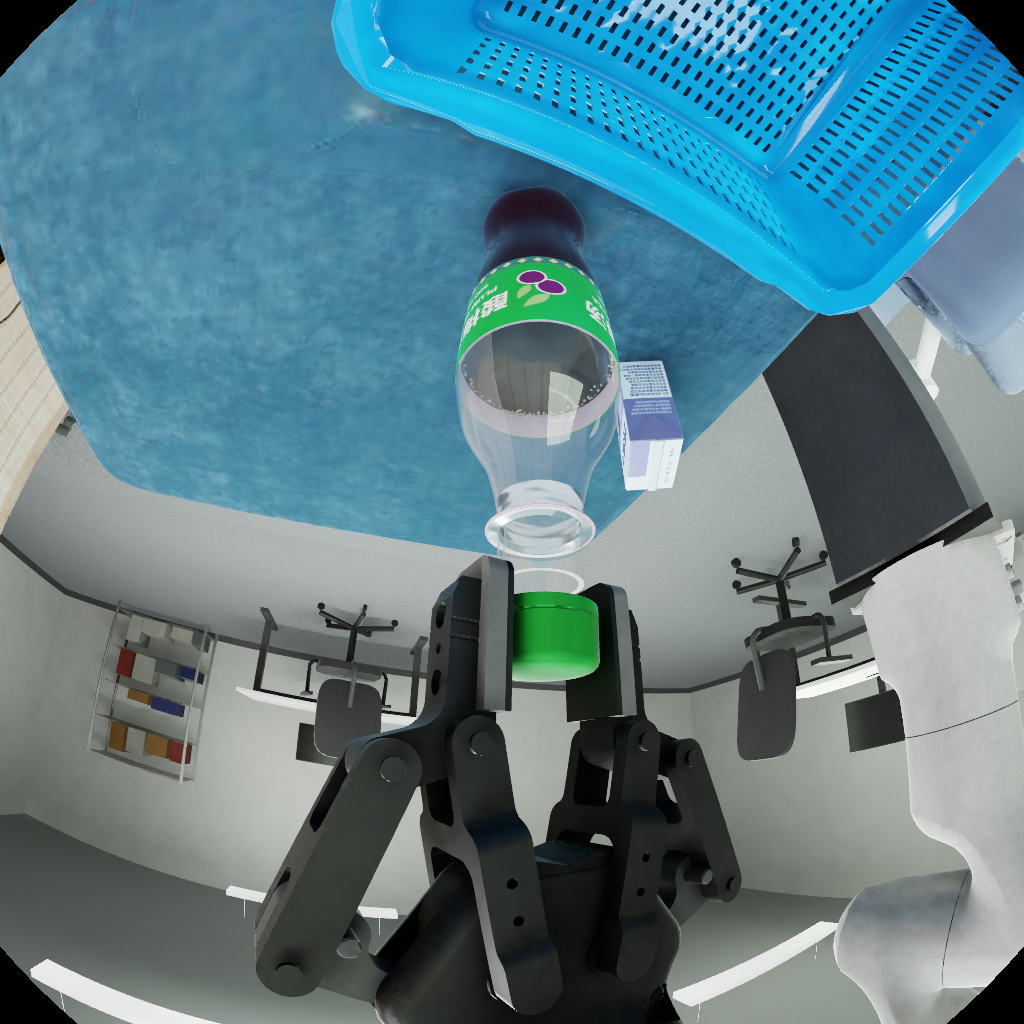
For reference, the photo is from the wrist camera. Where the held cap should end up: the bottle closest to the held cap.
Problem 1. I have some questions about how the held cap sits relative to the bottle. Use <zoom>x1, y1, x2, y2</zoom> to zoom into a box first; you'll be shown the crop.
<zoom>470, 500, 650, 680</zoom>
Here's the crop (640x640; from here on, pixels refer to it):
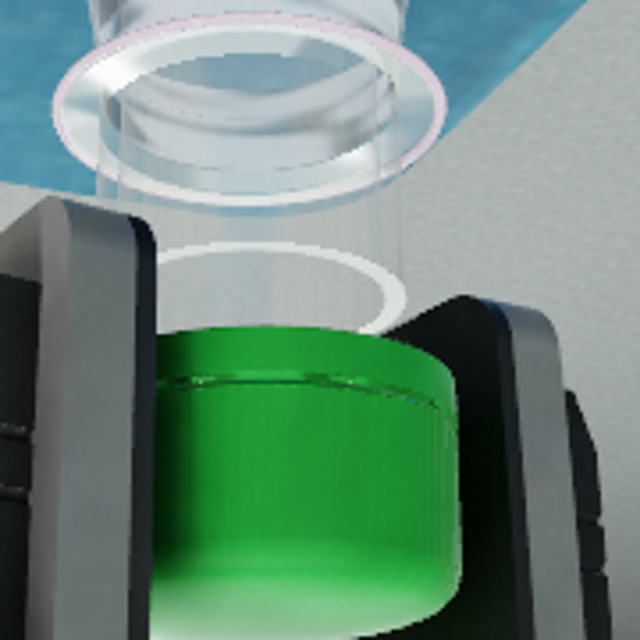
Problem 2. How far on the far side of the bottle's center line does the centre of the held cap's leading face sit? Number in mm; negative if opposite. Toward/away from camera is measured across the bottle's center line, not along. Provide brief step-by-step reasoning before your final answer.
Leading end at (253, 395), bottle at (249, 304)
Gap along the axis ≈ 8.5 mm
Pushed straight on, it lands at (252, 291)
Its miss has a component of 13.1 px nearer to the camera
Scale that way ≈ 4.75 px/mm
Offset = 13.1 / 4.75 = 2.8 mm
Final answer: -2.8
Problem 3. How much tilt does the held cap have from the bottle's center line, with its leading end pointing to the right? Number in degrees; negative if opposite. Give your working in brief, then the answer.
Leading end at (253, 395)
10 mm back along its center line: (254, 522)
If it were straight, that would be at (252, 522)
The difference has a component of 2.1 px to the right
At about 13.57 px/mm, that's 2.1 / 13.57 = 0.2 mm
Its rear end leans asin(0.2 / 10) = 1° that way, so its leading end points to the left
Final answer: -1
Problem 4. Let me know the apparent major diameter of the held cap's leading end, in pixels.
401 px
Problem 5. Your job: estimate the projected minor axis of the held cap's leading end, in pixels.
127 px
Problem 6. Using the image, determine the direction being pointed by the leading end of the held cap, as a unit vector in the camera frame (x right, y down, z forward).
[0.01, -0.86, 0.51]
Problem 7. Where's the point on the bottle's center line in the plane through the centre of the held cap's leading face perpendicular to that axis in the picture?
(249, 406)
